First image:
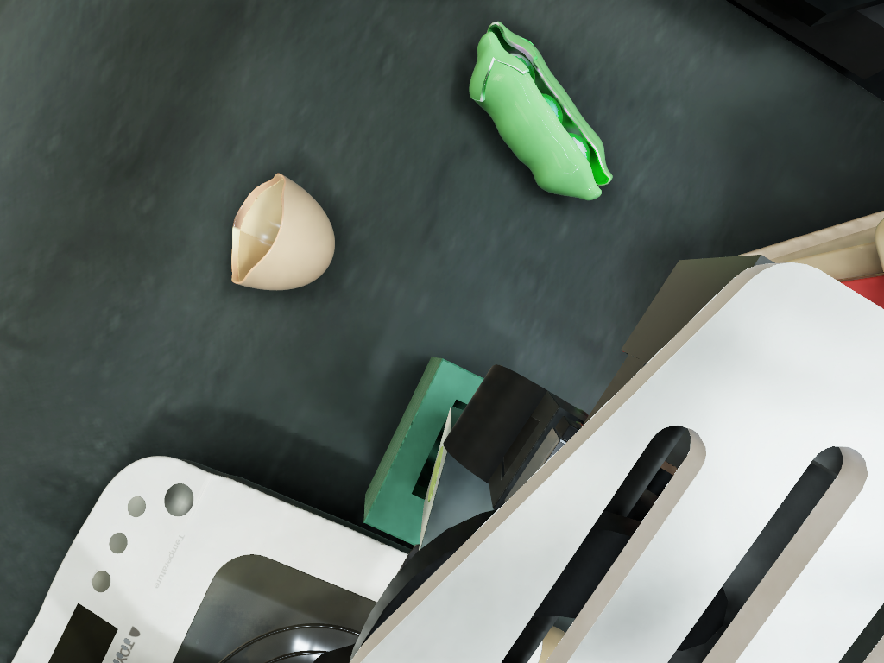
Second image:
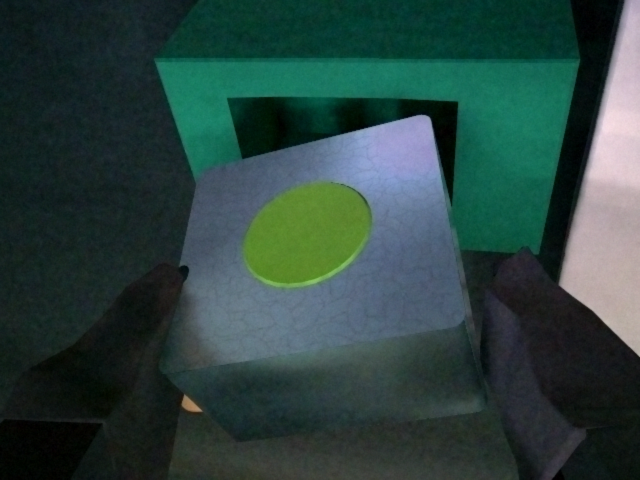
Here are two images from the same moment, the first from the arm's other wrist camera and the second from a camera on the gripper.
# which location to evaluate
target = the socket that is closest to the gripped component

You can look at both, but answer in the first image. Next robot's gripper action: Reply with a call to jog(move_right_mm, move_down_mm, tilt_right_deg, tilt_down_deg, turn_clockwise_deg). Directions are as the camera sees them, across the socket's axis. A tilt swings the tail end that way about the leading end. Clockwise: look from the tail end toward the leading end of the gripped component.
jog(-0.3, 0.5, 8, -8, 11)
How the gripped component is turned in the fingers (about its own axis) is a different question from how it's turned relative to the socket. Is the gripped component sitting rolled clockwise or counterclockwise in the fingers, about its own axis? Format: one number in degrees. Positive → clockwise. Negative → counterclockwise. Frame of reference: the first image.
-16
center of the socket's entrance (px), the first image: (460, 458)
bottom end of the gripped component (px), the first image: (465, 462)
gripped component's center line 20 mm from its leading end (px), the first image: (467, 483)
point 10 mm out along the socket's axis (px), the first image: (465, 464)
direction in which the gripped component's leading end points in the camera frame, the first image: [0.01, -0.11, 0.99]
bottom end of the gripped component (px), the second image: (329, 189)
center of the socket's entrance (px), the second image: (343, 154)
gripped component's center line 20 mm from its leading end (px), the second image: (329, 285)
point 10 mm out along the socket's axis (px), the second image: (332, 191)
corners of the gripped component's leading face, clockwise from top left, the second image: (199, 169), (429, 112), (451, 208), (251, 250)
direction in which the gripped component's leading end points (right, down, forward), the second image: [0.01, -0.75, 0.66]
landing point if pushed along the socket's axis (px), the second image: (340, 154)
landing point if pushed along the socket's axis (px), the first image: (461, 457)
